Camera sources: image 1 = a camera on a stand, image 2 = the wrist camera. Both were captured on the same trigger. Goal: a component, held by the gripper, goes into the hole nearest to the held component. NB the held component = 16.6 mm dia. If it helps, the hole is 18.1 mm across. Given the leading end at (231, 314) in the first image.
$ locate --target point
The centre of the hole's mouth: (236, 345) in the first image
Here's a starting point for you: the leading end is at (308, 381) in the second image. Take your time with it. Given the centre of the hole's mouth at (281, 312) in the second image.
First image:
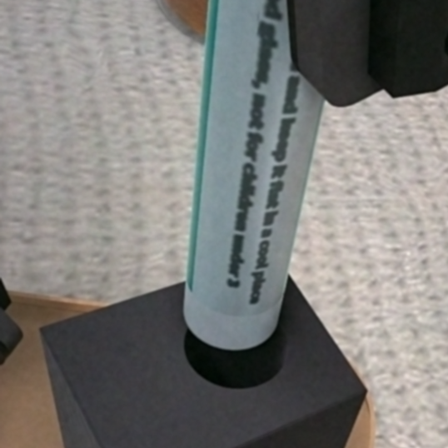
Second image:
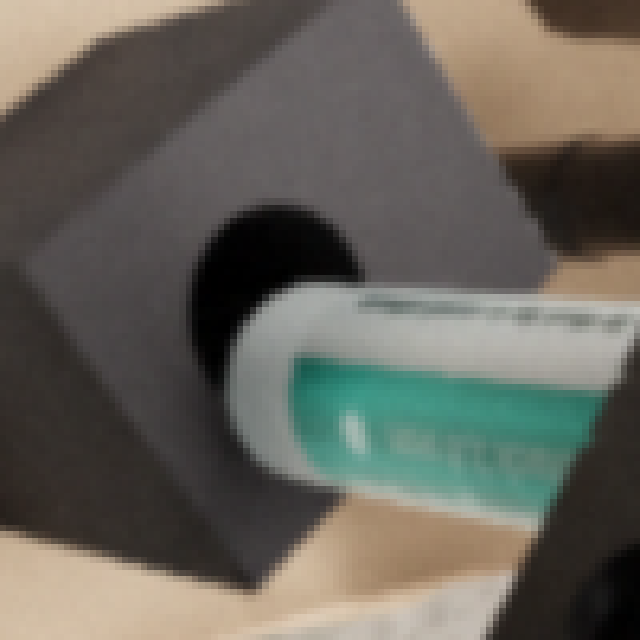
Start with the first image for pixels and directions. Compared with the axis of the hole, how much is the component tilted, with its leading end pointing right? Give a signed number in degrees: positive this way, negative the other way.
-1
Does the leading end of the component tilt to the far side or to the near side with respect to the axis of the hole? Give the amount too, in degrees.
Near side, 3°
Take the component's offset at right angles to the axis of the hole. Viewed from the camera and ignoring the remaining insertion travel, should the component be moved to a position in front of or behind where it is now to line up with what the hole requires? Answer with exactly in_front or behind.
in_front
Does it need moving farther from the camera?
No.
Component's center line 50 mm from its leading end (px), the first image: (266, 81)
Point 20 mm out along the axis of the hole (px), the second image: (428, 310)
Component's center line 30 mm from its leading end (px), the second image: (543, 413)
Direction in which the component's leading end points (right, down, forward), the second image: [-0.66, 0.03, 0.75]
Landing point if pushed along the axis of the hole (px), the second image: (304, 381)
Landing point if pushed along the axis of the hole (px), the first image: (230, 316)
